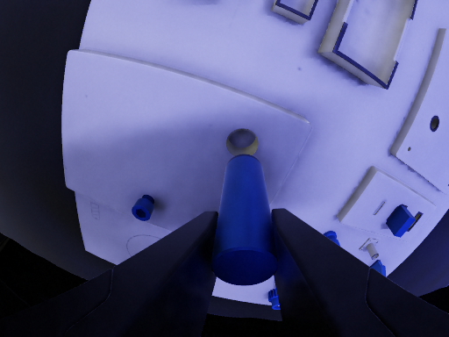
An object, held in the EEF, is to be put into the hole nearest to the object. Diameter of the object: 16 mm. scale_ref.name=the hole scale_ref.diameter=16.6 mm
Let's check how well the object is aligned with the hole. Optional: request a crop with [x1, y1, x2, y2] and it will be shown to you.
[100, 80, 330, 310]
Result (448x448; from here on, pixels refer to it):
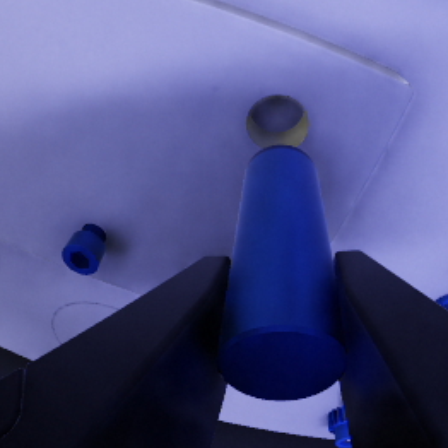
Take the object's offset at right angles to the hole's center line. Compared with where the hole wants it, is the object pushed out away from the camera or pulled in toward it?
Pushed out
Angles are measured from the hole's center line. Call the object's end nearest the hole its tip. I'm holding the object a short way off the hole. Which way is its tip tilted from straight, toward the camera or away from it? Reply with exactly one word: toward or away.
away
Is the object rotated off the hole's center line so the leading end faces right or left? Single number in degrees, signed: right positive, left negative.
0
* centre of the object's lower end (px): [280, 177]
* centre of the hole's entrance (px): [277, 124]
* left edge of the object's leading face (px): [244, 178]
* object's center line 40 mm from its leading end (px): [282, 312]
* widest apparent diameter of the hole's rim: 62 px
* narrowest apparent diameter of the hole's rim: 57 px
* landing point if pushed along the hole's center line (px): [279, 133]
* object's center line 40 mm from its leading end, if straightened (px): [284, 317]
